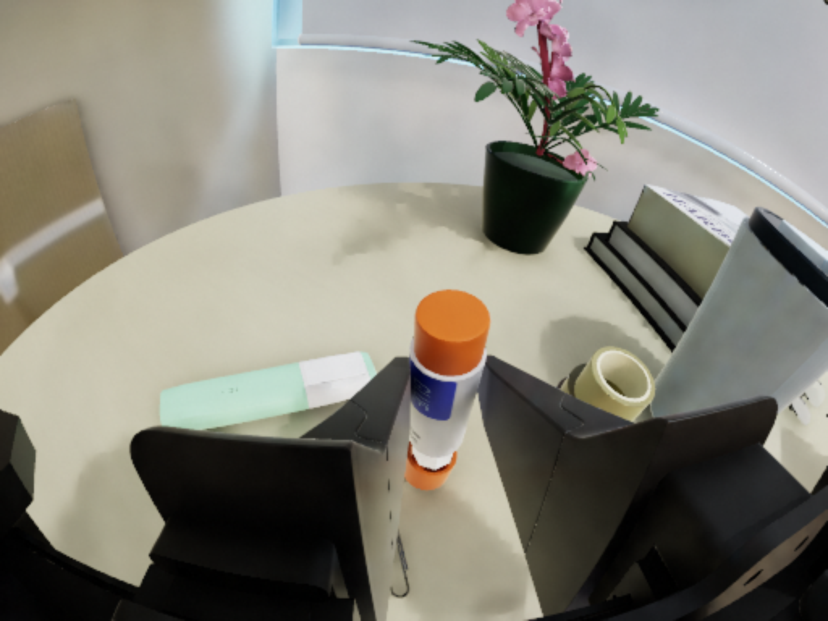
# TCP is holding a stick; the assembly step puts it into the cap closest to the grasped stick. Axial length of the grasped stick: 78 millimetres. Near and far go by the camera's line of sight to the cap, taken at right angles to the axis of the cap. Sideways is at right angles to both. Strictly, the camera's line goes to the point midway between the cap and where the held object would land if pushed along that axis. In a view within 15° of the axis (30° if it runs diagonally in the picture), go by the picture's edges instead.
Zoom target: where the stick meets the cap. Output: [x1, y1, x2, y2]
[370, 360, 540, 530]
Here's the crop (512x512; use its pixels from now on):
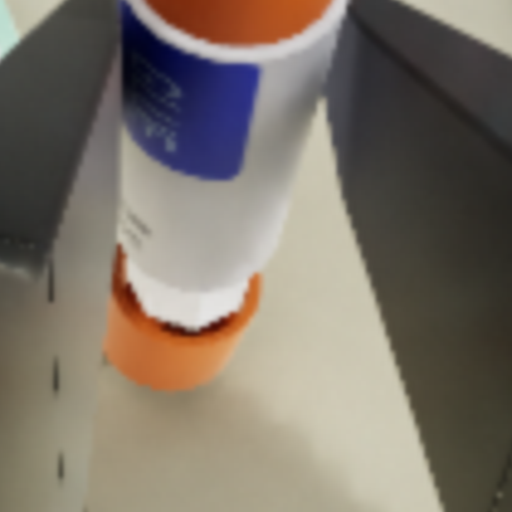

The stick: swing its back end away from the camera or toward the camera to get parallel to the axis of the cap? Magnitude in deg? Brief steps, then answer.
If it were straight, the stick would be seen about 28° from end-on
It's seen about 24° from end-on
Its back end leans 28 - 24 = 4° toward the camera, so its leading end points away from the camera
So: away, 4°

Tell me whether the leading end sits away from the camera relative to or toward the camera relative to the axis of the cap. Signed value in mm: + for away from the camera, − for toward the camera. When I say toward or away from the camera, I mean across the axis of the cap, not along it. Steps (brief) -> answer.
Leading end at (189, 271), cap at (186, 277)
Gap along the axis ≈ 5.7 mm
Pushed straight in, it lands at (182, 289)
Its miss has a component of 12.1 px toward the camera
Scale that way ≈ 6.31 px/mm
Offset = 12.1 / 6.31 = 1.9 mm
So: -1.9

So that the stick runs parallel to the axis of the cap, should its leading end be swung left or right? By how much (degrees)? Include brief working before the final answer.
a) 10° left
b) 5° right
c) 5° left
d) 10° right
Leading end at (189, 271)
50 mm back along its center line: (221, 61)
If it were straight, that would be at (274, 47)
The difference has a component of 44.4 px left
At about 10.17 px/mm, that's 44.4 / 10.17 = 4.4 mm
Its back end leans asin(4.4 / 50) = 5° that way, so its leading end points right
So: c

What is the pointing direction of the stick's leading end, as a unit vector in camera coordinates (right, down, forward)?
[-0.02, 0.71, 0.70]

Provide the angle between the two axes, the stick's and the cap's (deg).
6°
